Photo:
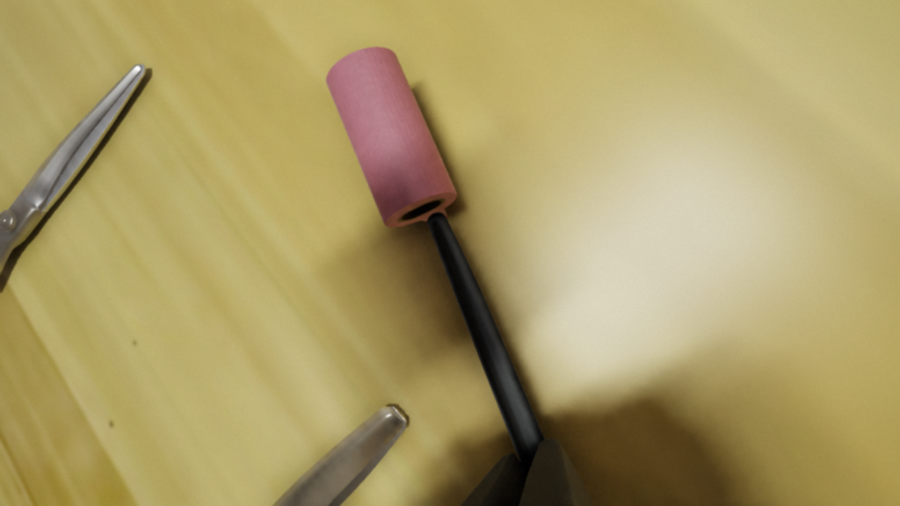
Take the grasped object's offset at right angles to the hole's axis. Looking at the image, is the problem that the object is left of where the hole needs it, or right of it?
It's right of it.
